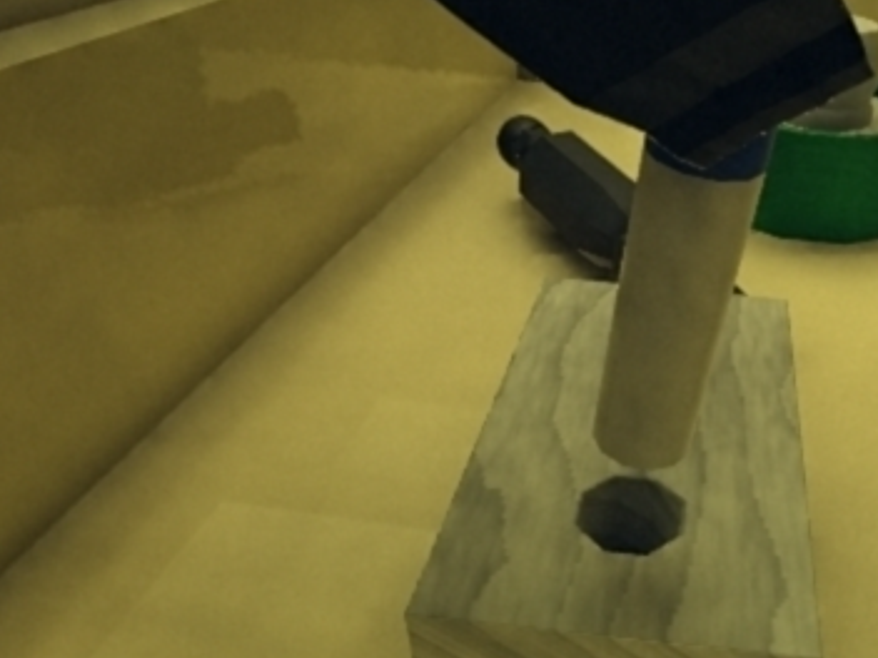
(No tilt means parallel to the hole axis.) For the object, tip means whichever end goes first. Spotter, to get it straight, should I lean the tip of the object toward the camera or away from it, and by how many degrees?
Toward the camera, 2°

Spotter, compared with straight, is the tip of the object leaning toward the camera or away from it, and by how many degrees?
Away from the camera, 2°

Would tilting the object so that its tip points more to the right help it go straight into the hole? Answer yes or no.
yes

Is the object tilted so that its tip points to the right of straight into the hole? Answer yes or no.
no

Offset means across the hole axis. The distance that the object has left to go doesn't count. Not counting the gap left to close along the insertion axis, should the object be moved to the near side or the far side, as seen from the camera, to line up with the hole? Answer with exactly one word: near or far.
far

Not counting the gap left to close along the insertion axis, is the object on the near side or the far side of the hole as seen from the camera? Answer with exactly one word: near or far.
near

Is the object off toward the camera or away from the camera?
toward the camera
